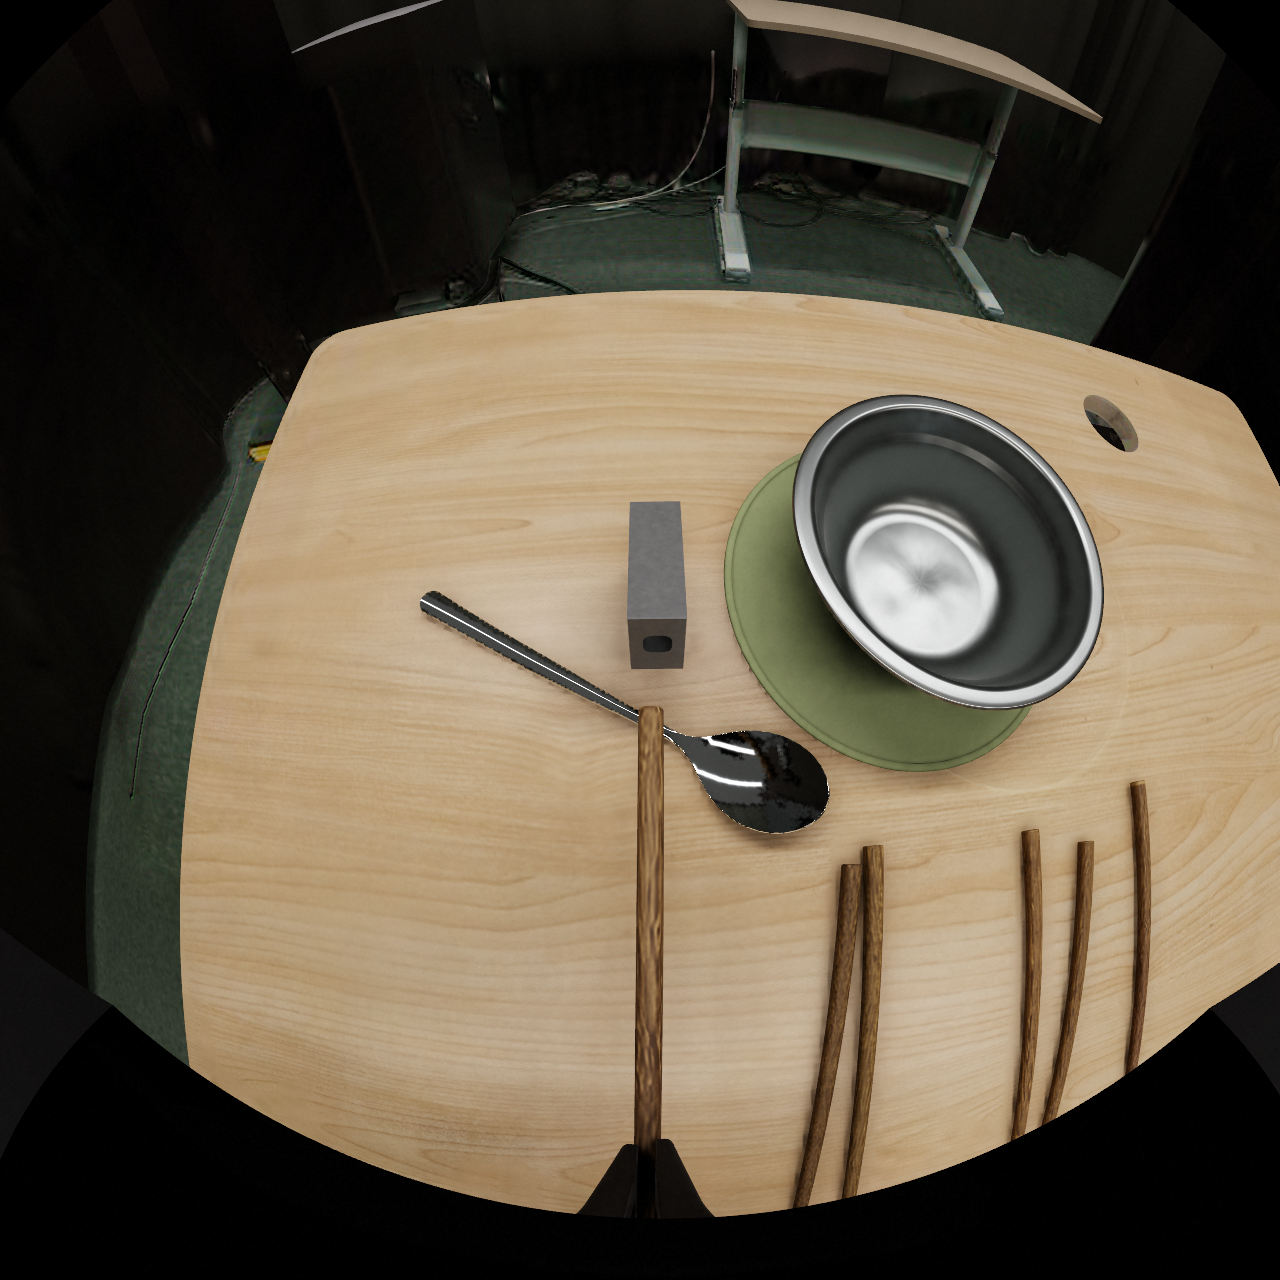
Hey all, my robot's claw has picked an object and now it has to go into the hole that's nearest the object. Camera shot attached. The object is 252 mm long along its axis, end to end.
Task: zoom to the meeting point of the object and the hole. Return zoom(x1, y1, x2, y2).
zoom(550, 620, 790, 860)
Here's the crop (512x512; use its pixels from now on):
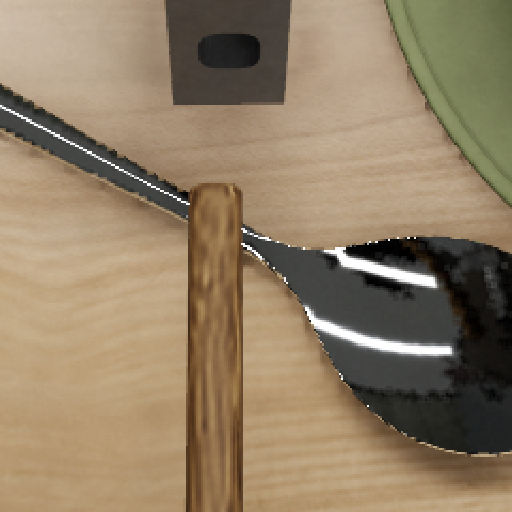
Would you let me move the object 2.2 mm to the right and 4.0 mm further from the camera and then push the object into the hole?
Yes. It's already straight, so go ahead.
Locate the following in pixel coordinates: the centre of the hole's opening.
(229, 51)
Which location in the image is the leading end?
(215, 193)
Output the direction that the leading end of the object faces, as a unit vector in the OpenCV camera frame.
[0.01, -0.82, 0.57]
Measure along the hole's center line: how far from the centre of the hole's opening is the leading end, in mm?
25.7 mm
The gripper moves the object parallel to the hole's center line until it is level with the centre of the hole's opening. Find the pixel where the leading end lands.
(214, 36)
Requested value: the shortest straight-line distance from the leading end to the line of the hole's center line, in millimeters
4.5 mm
